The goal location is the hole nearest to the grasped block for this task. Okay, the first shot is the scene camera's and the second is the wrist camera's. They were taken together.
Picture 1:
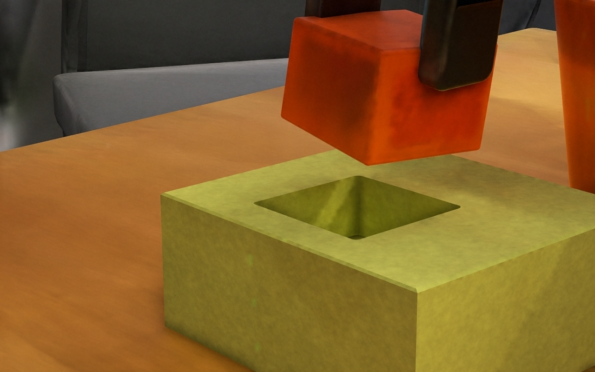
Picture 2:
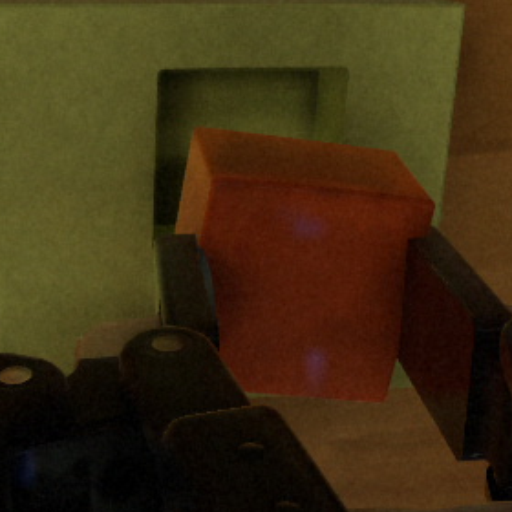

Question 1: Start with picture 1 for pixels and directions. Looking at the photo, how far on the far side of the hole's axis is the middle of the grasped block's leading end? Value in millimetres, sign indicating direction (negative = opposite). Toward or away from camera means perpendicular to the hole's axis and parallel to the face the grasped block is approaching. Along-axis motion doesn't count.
+6.8
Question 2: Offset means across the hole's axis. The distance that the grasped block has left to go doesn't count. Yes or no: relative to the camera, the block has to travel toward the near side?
Yes
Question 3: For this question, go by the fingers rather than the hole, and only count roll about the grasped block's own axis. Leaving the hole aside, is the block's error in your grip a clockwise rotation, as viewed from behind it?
Yes
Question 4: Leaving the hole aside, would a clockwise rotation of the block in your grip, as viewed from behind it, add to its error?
Yes
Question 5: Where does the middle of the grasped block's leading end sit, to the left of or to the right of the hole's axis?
Right
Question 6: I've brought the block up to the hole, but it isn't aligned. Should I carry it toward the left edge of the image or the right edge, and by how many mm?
The left edge, 5.3 mm
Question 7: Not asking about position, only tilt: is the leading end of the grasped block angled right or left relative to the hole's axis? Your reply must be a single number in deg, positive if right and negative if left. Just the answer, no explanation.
-6
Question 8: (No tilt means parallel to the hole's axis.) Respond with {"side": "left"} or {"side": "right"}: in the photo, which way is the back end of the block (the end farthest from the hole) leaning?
{"side": "right"}
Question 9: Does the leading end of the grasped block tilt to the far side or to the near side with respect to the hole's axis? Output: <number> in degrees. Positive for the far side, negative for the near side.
+3
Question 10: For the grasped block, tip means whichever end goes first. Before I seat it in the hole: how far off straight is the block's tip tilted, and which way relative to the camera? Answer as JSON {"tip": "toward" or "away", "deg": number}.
{"tip": "away", "deg": 3}
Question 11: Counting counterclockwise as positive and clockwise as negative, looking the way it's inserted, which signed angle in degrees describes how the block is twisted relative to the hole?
-7°
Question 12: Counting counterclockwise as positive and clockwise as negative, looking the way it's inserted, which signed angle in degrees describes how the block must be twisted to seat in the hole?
7°
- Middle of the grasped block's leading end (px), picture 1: (379, 134)
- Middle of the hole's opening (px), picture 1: (356, 204)
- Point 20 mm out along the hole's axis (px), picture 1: (357, 128)
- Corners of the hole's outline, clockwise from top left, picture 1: (251, 203), (357, 174), (463, 206), (355, 240)
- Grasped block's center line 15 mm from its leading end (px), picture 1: (386, 77)
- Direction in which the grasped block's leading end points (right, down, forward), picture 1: [-0.11, 0.93, 0.36]
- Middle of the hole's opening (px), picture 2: (249, 161)
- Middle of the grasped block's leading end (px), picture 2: (276, 230)
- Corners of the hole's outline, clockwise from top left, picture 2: (156, 68), (349, 66), (334, 247), (152, 254)
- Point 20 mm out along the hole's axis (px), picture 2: (278, 192)
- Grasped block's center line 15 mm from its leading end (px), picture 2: (290, 263)
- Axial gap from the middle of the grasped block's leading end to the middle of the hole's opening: 16.7 mm
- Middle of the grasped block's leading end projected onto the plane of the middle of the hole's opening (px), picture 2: (252, 202)
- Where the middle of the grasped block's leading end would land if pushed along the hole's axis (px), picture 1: (378, 196)
